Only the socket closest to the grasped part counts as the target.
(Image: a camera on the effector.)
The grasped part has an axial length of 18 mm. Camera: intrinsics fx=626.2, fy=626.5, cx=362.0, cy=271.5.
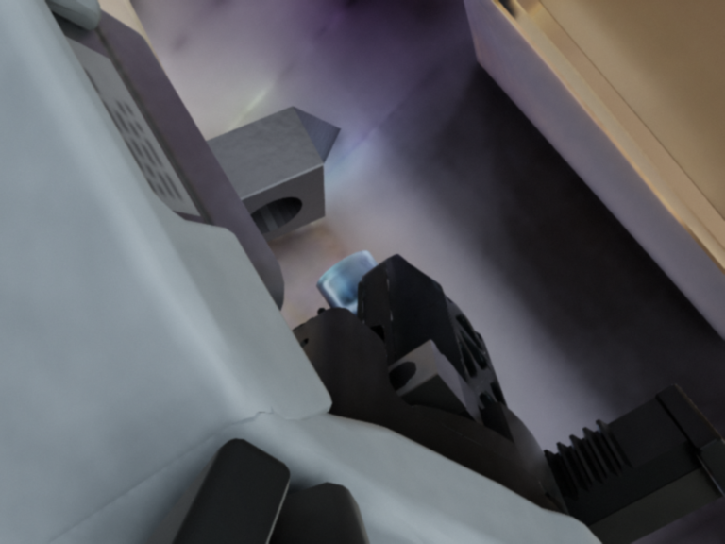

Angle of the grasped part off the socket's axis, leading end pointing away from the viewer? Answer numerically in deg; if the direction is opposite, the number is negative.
1
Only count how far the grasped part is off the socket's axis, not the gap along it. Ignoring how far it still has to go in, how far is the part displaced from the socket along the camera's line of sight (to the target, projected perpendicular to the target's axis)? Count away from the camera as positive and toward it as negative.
-4.8 mm
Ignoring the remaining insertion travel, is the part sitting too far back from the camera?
No.
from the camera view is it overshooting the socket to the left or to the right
to the right
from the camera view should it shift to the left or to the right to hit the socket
to the left
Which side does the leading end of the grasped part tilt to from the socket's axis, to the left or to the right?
left
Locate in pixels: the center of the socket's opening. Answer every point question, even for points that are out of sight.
(272, 216)
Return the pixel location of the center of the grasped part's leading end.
(342, 269)
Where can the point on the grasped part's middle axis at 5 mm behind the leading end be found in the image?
(352, 284)
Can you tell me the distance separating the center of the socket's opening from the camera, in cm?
18.5 cm
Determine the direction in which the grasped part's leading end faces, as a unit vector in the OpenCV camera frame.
[-0.56, -0.78, 0.28]
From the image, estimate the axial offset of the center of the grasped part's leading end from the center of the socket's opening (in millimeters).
25.7
